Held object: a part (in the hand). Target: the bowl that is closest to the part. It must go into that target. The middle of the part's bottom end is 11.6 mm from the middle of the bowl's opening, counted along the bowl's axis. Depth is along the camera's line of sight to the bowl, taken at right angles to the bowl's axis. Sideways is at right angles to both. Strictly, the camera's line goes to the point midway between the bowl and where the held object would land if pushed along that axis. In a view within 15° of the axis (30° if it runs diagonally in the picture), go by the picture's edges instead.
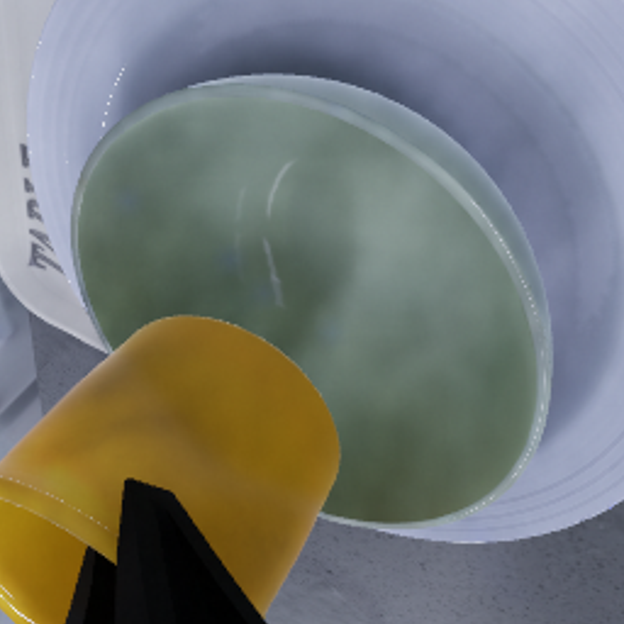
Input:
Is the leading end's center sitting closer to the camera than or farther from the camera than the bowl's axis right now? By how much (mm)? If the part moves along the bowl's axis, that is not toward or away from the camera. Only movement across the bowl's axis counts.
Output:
Farther, 24.2 mm

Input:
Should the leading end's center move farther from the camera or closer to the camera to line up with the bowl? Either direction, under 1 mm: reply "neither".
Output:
Closer

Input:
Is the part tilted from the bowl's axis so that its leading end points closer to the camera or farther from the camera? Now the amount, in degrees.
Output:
Farther, 6 degrees

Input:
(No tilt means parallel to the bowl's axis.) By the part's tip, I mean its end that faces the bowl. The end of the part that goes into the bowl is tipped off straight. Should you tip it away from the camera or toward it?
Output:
toward

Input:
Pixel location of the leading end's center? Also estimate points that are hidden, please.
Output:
(226, 419)

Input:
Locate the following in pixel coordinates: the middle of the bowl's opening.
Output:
(279, 346)

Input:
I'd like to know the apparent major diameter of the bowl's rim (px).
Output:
515 px

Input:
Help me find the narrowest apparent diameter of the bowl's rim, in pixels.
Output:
354 px

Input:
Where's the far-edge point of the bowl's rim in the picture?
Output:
(197, 448)

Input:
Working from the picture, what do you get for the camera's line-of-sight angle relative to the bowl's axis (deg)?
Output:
49 degrees

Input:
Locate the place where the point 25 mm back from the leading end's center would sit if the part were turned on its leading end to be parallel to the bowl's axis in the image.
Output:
(175, 482)

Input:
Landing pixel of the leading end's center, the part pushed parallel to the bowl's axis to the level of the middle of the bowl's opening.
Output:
(247, 392)
